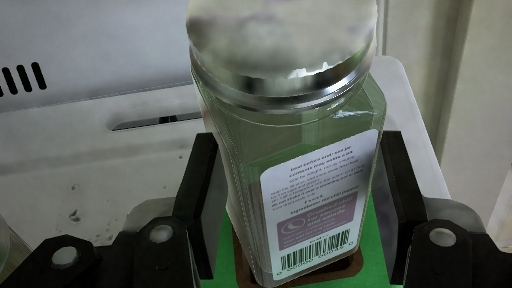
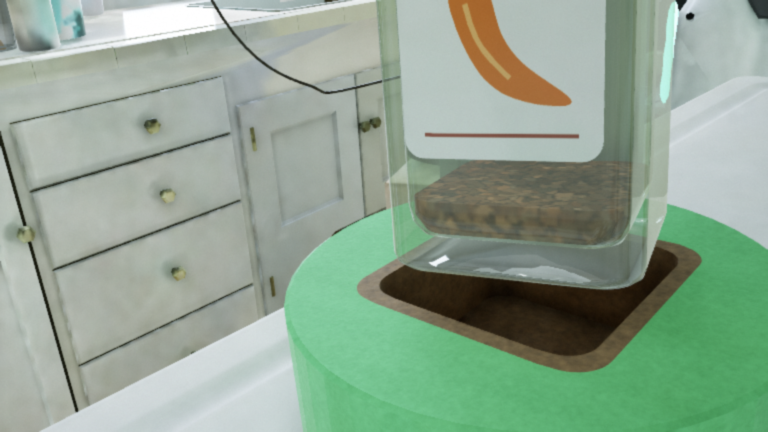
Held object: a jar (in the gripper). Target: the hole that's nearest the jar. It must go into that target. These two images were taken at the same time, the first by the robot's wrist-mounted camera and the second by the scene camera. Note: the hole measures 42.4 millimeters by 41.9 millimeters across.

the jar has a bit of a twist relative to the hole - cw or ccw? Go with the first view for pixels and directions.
ccw
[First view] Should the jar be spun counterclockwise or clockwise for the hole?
Clockwise
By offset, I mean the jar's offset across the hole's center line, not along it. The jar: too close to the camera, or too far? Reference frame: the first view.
Too close
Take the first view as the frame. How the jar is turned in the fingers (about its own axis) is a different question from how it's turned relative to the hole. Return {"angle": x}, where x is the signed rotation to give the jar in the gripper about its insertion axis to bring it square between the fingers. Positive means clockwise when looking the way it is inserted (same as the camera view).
{"angle": 24}
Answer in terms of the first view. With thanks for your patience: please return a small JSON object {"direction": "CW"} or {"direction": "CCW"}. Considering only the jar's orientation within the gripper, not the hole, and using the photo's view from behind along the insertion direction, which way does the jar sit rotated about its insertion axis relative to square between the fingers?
{"direction": "CCW"}
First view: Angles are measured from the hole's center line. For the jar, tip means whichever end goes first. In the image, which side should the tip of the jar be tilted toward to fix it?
Right
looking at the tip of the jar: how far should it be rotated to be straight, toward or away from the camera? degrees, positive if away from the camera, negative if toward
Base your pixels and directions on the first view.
-5°
